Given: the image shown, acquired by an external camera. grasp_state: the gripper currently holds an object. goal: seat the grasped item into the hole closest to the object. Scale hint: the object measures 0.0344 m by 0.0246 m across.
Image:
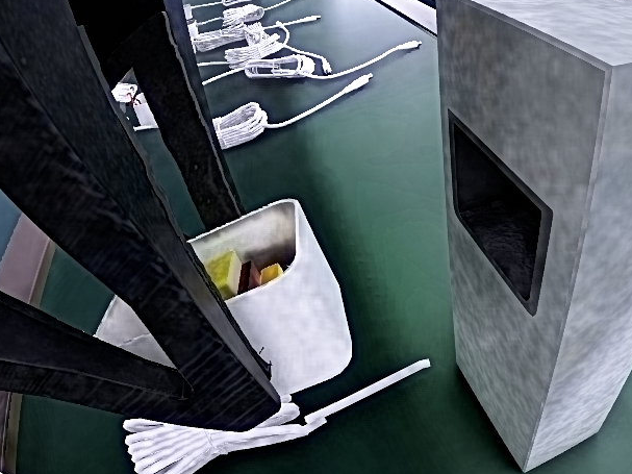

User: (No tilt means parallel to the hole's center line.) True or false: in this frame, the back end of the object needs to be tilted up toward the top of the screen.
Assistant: True

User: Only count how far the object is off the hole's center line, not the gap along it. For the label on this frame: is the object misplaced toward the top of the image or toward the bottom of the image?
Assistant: Bottom

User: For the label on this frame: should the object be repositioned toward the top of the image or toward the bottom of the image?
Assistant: Top

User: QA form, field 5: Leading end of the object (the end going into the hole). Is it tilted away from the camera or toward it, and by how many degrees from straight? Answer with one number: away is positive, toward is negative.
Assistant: -9°

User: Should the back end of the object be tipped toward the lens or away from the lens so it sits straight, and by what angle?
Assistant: Toward the lens, 9°
